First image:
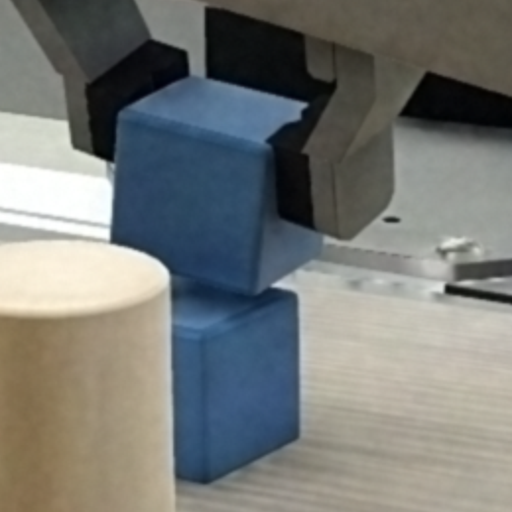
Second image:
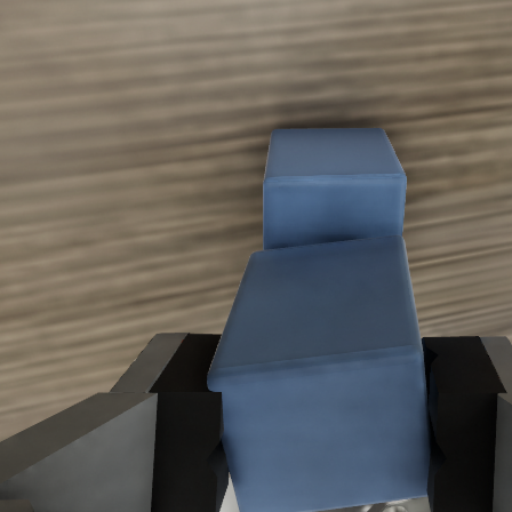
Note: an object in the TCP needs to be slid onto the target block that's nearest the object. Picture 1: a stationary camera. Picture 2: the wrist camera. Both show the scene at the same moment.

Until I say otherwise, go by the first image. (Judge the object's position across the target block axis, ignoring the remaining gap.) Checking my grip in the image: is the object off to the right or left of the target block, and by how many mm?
Right, 5.3 mm
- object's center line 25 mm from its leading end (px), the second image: (326, 428)
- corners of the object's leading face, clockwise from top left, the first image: (104, 259), (177, 216), (324, 255), (255, 300)

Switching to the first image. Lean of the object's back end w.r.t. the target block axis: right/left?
right

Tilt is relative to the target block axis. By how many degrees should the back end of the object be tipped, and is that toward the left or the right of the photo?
6°, toward the left.
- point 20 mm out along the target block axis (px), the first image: (184, 186)

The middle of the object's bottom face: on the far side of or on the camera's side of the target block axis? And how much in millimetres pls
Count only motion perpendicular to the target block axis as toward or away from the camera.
far side, 7.6 mm
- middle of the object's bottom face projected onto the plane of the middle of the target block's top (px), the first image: (216, 283)
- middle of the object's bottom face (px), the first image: (215, 257)
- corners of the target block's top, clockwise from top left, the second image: (261, 180), (408, 175), (399, 300), (262, 312)
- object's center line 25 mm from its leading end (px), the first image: (229, 123)

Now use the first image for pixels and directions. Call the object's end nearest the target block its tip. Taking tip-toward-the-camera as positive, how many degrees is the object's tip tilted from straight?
-3 degrees

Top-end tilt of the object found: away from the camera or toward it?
The top end is tilted 3° toward the camera.

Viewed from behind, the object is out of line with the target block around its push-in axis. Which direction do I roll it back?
Clockwise

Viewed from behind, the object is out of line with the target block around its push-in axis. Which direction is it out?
Counterclockwise
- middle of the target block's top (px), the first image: (186, 296)
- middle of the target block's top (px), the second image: (334, 244)

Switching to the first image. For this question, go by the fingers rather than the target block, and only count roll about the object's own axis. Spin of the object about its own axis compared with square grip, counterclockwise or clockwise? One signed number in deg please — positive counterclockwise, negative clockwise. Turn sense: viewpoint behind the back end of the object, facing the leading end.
9
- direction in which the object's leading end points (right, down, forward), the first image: [-0.09, 0.92, 0.37]
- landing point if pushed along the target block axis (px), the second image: (334, 283)
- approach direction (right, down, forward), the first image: [0.02, 0.95, 0.32]
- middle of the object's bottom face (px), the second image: (335, 300)

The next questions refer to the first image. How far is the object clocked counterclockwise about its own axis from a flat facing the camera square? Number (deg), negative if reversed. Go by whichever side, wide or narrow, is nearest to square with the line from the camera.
-24
